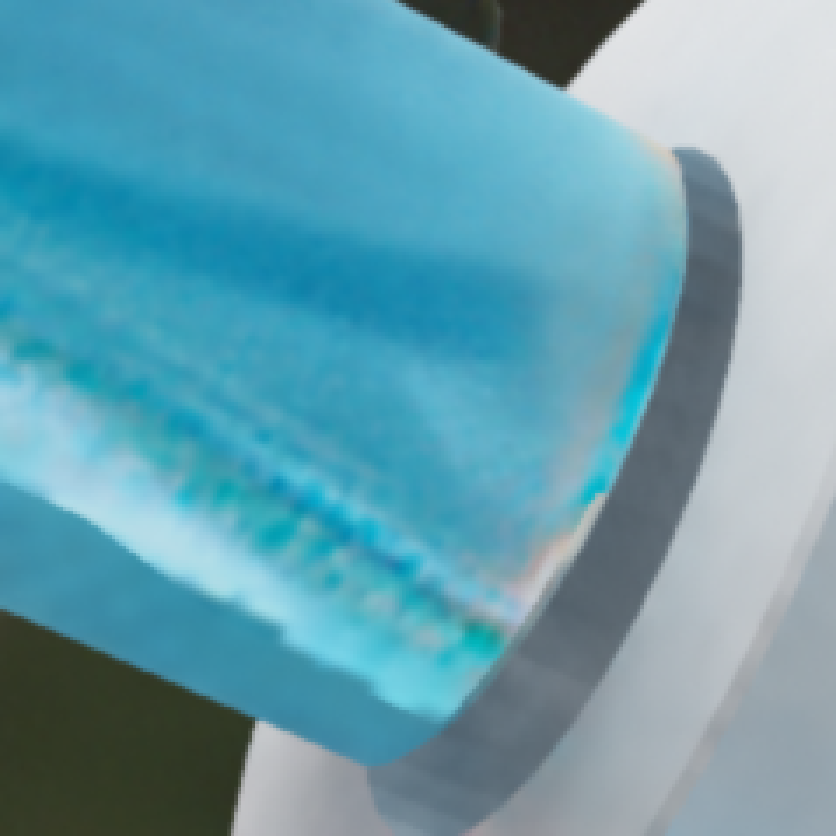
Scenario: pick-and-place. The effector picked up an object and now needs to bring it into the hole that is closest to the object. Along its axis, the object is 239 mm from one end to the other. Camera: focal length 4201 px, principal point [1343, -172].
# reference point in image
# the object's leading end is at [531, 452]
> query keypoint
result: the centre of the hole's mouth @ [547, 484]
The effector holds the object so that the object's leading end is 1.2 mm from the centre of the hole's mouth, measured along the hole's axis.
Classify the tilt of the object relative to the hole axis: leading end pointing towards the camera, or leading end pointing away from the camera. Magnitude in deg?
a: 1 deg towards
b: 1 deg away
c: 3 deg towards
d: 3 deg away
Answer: c
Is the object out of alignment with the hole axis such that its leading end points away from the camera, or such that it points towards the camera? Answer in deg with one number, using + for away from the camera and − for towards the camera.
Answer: -3
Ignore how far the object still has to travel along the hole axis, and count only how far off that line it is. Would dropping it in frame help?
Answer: Yes
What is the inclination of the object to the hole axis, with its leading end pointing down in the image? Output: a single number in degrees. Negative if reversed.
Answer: +1
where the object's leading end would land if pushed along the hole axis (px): [551, 461]
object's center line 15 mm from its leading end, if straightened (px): [282, 343]
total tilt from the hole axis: 3 deg
